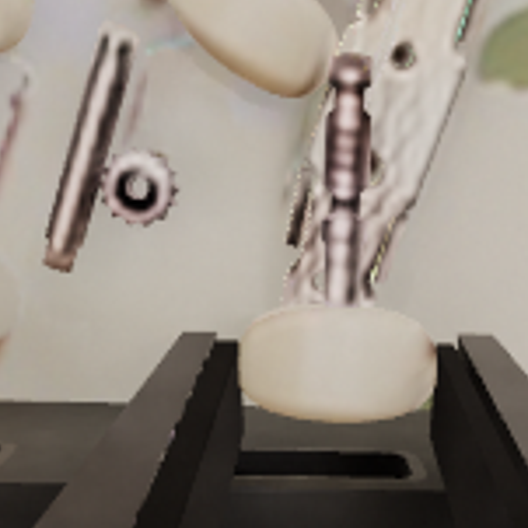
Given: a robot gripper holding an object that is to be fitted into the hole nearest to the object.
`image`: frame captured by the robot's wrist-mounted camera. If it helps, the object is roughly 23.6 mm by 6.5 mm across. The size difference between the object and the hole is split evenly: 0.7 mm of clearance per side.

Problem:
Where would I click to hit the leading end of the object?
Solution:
(334, 418)
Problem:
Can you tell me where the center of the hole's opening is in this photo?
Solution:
(307, 463)
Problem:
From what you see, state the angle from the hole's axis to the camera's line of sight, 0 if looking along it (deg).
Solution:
67
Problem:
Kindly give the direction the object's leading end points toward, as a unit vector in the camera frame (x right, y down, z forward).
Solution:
[-0.03, 0.99, 0.12]
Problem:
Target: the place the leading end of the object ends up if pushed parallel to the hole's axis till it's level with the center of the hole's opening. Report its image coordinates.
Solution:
(332, 465)
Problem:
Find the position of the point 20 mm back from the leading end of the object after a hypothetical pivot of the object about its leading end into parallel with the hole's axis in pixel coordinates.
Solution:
(342, 252)
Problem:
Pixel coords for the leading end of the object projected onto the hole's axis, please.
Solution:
(309, 416)
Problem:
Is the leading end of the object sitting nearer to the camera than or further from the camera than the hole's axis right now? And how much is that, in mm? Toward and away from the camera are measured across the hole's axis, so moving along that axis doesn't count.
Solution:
0.4 mm nearer
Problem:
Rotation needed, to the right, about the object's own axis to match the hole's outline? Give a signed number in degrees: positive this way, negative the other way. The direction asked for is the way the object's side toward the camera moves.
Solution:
3
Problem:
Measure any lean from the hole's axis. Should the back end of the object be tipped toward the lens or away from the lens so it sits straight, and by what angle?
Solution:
Toward the lens, 6°
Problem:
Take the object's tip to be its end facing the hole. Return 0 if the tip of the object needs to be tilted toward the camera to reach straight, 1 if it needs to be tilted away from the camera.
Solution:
1
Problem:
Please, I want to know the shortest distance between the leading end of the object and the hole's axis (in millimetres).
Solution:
3.0
